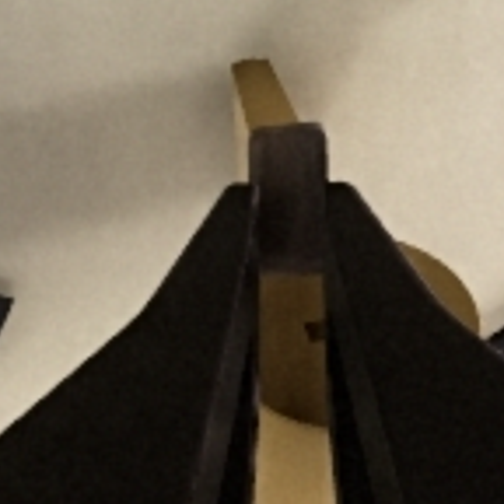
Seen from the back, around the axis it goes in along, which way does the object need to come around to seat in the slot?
Counterclockwise

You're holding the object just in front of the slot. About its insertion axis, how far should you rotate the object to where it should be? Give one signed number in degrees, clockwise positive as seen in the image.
-12°

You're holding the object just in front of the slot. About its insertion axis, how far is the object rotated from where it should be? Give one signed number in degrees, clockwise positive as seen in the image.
+12°

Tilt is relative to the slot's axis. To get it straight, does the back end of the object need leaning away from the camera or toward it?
Toward the camera

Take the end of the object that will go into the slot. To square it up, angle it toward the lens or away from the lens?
Away from the lens

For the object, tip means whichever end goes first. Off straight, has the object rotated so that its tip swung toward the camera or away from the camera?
Toward the camera

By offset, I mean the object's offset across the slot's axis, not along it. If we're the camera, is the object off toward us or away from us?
toward us

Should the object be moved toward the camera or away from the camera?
away from the camera

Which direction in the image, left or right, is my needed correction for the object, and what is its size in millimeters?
Right, 7 mm

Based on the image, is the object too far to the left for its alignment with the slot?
Yes
